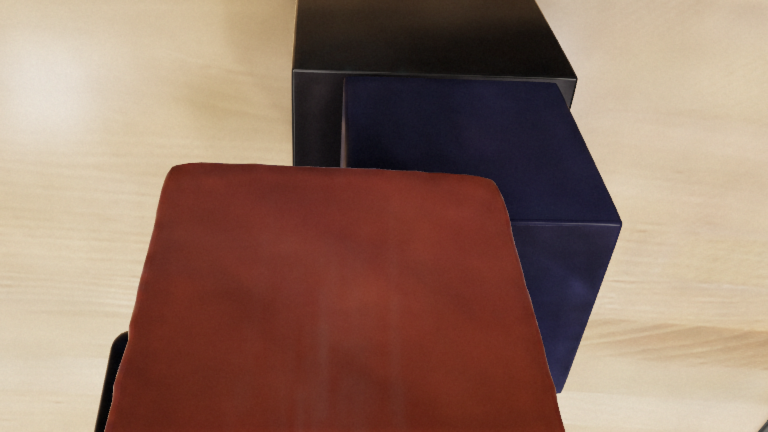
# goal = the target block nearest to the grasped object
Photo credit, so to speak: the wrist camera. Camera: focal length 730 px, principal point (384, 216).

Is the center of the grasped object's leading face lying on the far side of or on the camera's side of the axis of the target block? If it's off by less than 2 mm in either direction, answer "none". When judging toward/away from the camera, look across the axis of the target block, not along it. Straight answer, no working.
camera's side
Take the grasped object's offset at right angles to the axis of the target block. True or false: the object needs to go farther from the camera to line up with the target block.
True
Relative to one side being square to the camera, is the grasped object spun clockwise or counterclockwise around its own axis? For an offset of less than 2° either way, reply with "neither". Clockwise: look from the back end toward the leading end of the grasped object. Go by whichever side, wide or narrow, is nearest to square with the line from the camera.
clockwise
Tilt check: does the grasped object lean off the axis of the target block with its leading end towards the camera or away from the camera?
towards
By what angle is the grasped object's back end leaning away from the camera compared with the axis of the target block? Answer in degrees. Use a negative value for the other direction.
+4
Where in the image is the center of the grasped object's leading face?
(328, 276)
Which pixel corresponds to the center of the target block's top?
(469, 318)
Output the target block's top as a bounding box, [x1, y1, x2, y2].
[338, 219, 627, 396]
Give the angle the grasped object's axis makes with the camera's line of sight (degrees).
48°
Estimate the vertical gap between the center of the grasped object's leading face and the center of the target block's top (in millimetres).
3.8 mm
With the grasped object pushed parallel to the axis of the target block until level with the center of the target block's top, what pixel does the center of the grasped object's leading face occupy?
(328, 261)
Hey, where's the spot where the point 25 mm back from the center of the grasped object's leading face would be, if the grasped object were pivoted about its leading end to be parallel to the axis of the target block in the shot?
(328, 394)
